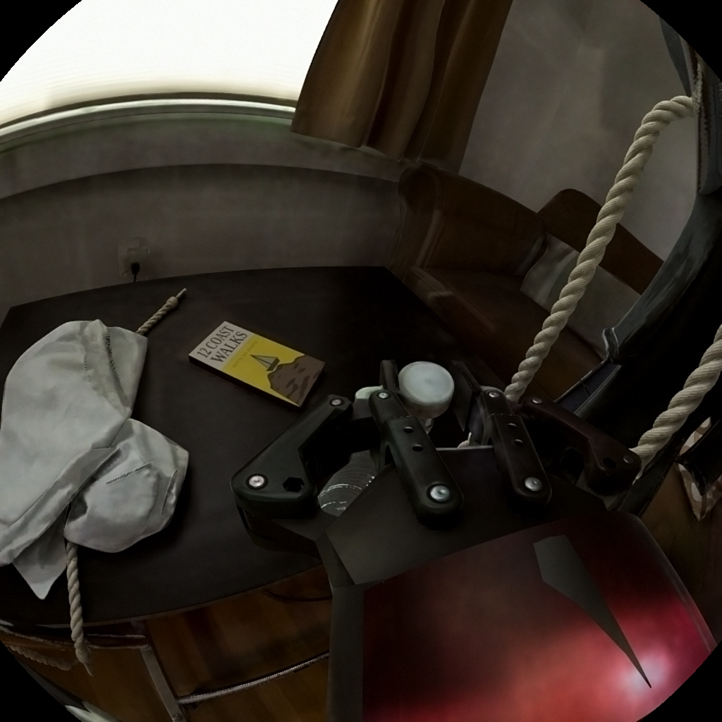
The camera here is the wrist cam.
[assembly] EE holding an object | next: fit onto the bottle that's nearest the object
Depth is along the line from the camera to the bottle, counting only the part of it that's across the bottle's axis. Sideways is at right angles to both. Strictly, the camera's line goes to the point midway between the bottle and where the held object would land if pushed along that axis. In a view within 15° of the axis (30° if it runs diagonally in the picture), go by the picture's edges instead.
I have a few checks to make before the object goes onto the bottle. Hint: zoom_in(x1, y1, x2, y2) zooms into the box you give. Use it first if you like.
zoom_in(360, 360, 460, 460)
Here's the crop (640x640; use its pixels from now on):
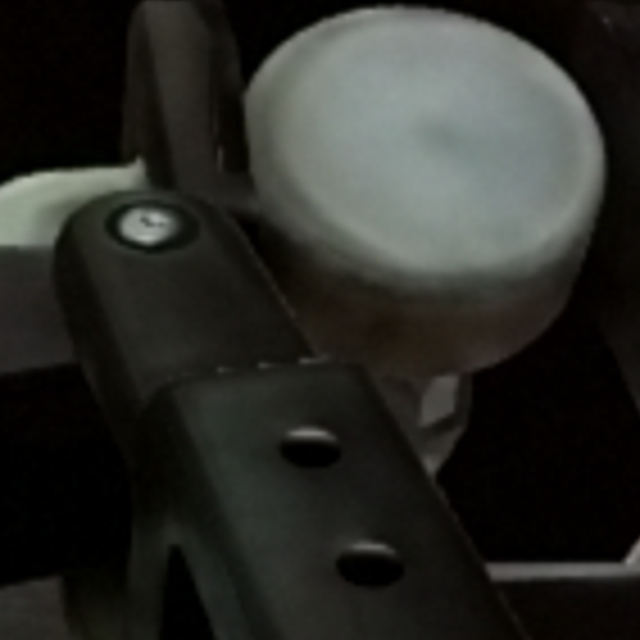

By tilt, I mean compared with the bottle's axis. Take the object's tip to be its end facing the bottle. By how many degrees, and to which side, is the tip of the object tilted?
10.9° to the right

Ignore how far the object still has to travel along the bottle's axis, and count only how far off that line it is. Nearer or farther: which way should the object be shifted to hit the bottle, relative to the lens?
Nearer

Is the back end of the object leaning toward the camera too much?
Yes
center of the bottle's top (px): [349, 337]
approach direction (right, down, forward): [-0.26, 0.72, 0.64]
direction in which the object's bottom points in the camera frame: [0.01, 0.69, 0.73]
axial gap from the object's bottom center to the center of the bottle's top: 9.0 mm
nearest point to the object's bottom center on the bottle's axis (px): [391, 268]
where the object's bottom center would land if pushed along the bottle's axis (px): [361, 297]
